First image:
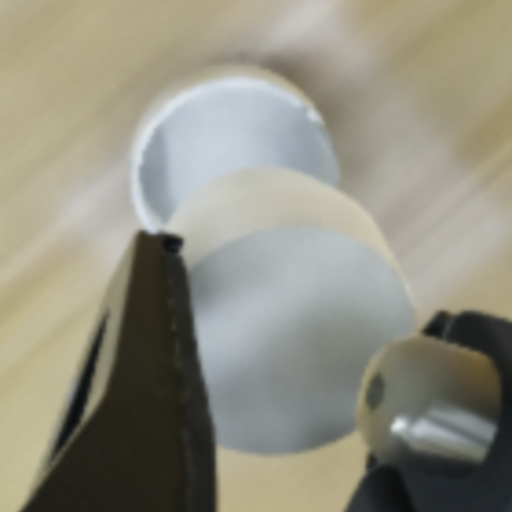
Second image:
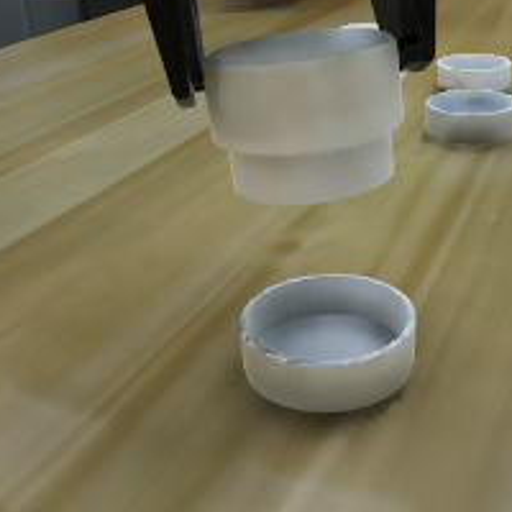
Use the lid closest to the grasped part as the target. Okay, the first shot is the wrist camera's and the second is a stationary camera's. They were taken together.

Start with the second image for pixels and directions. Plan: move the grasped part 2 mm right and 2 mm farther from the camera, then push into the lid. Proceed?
No. That move goes the wrong way. Tilt the grasped part's rear end 3° right and 3° closer to the camera, pivoting on its leading end. Shift the grasped part 2 mm right and 2 mm closer to the camera. Then push it straight in.
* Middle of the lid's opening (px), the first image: (236, 180)
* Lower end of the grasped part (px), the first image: (259, 260)
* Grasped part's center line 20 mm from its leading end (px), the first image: (281, 331)
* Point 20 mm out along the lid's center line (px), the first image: (249, 224)
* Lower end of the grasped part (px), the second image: (313, 176)
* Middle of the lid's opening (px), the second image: (327, 314)
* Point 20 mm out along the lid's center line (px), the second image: (324, 219)
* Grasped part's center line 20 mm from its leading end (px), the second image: (300, 66)
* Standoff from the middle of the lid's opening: 28 mm
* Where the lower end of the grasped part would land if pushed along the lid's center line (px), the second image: (318, 309)
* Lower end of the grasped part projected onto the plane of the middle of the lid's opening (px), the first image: (239, 195)
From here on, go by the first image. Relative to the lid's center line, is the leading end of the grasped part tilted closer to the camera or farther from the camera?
Closer
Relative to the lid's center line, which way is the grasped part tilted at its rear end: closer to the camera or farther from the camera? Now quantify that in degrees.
Farther, 5°
